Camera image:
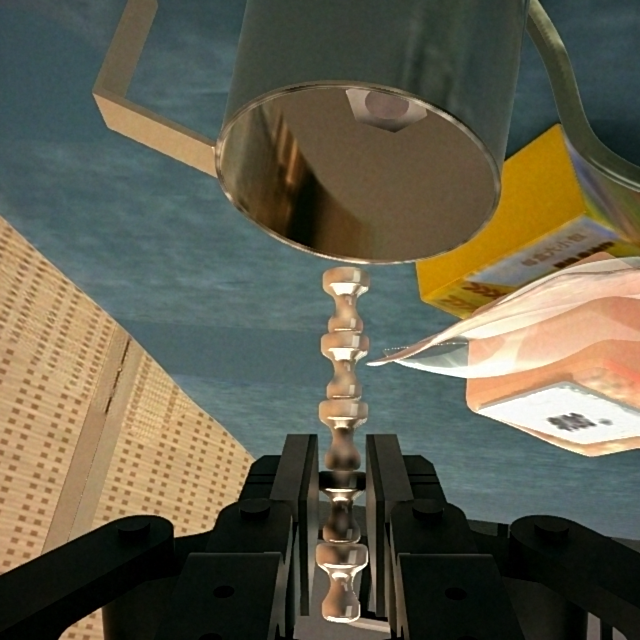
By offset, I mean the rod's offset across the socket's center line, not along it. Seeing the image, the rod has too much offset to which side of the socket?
The left
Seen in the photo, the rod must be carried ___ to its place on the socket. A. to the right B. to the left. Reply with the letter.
A
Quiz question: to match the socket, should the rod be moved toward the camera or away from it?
Toward it
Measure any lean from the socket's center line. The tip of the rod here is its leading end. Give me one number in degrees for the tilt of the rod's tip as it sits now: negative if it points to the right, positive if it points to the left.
+8°
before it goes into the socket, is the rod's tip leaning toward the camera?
yes
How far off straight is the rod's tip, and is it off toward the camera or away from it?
11°, toward the camera
